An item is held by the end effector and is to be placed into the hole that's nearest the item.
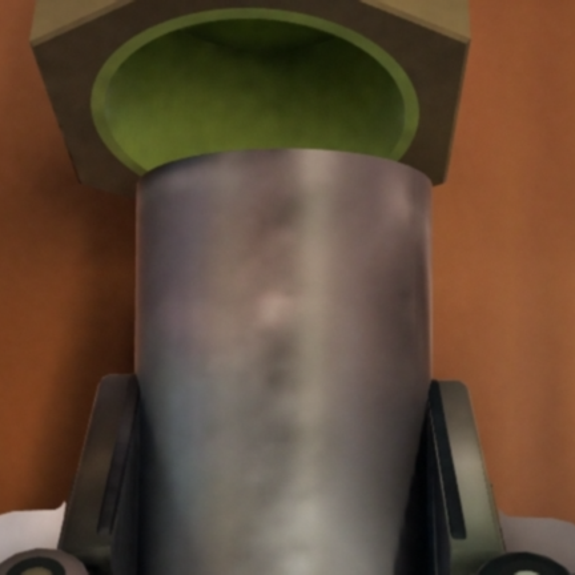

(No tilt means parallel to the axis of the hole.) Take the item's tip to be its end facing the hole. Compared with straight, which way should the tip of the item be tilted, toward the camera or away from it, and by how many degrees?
Away from the camera, 18.4°
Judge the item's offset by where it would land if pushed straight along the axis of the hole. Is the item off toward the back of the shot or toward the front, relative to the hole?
Toward the back
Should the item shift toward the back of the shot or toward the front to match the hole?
Toward the front
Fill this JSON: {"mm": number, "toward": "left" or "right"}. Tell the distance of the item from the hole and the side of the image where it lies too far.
{"mm": 5, "toward": "right"}
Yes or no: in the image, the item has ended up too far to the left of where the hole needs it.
No
